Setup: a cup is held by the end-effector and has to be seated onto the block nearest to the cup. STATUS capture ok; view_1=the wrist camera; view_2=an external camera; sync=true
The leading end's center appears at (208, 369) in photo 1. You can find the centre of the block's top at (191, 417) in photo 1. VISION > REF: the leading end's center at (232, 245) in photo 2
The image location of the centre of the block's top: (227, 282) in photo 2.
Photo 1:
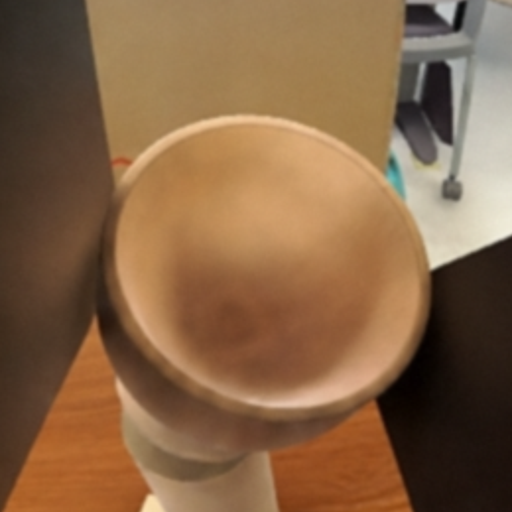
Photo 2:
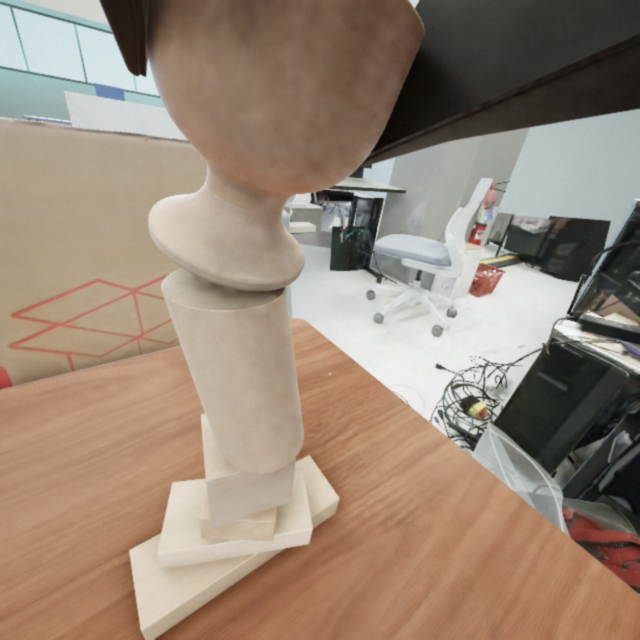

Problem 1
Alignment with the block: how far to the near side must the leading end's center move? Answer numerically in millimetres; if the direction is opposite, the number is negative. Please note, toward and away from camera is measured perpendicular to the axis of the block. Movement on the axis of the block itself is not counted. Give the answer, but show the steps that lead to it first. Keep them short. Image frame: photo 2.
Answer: Photo 2: leading end at (232, 245), block at (227, 282)
Photo 1: leading end at (208, 369), block at (191, 417)
Let g be the gap along the axis, d the offset away from photo 2's camera, and s the offset to the right in photo 2
s ≈ 1.6 mm
In photo 2 it looks 10.3 mm out along the axis: 0.92 g + 0.4 d = 10.3
In photo 1 it looks 10.2 mm out along the axis: 0.47 g + 0.82 d - 0.32 s = 10.2
Solving: g = 7.3 mm, d = 8.9 mm
=> 8.9
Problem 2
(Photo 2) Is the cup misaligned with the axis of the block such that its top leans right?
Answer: yes
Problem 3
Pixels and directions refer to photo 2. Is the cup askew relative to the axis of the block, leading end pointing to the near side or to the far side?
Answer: far side
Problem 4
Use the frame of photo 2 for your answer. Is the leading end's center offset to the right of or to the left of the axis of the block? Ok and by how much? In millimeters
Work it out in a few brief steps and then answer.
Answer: Leading end at (232, 245), block at (227, 282)
Gap along the axis ≈ 7.4 mm
Pushed straight on, it lands at (232, 270)
Its miss has a component of 5.9 px right
Scale that way ≈ 3.71 px/mm
Offset = 5.9 / 3.71 = 1.6 mm
=> 1.6 mm right
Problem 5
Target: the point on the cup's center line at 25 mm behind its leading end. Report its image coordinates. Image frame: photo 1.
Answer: (230, 332)
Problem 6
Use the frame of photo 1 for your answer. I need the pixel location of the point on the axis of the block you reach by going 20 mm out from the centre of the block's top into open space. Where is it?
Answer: (187, 369)
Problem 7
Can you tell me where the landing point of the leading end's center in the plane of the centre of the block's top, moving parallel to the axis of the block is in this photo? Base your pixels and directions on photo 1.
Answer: (208, 387)
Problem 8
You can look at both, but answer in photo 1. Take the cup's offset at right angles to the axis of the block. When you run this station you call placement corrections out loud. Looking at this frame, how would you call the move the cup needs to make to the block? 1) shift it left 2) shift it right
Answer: 1
